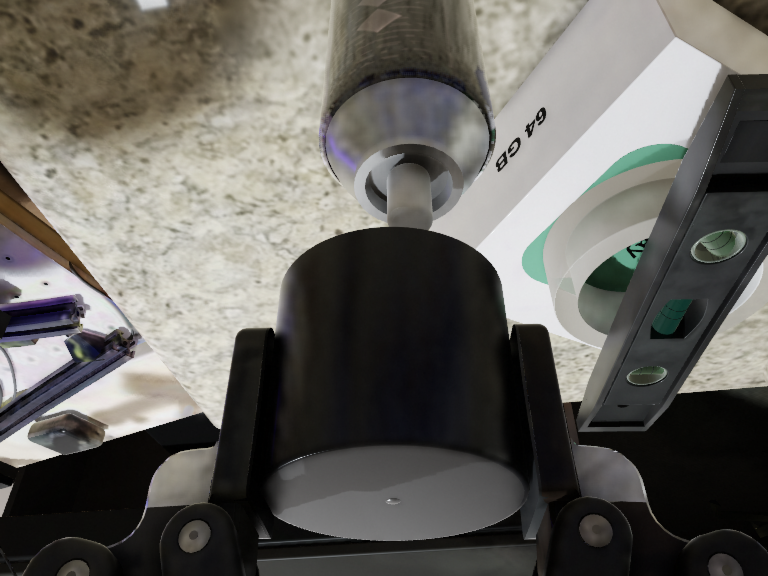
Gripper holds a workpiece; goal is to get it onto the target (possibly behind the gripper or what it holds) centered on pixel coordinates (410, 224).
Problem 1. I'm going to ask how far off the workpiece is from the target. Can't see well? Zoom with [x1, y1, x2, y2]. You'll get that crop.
[260, 130, 650, 520]
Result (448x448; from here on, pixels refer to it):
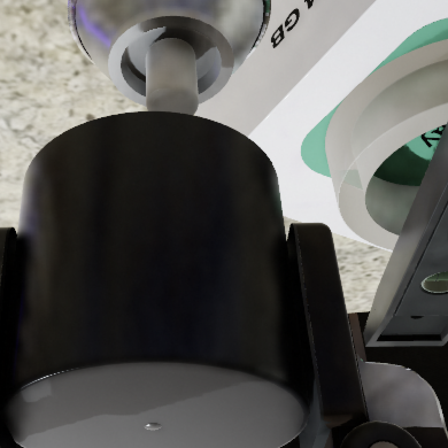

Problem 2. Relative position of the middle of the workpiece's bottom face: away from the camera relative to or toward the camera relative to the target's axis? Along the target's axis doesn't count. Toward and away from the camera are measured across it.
toward

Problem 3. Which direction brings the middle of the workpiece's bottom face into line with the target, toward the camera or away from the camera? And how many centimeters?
away, 0.2 cm

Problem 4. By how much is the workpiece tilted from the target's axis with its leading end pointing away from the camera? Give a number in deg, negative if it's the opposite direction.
-1

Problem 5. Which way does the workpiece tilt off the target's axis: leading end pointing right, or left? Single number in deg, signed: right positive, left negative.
0

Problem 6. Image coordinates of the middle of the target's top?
(172, 108)

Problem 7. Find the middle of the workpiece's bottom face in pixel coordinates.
(150, 196)

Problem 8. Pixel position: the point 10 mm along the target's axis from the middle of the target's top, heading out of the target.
(173, 141)

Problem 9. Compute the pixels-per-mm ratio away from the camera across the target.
3.1

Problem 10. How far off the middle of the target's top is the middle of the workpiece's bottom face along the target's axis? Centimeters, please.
2.7 cm

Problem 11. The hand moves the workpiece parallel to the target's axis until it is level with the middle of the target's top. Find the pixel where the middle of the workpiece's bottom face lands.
(149, 102)

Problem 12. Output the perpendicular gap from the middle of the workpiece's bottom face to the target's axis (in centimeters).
0.6 cm

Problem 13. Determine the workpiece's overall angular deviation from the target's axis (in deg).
1°
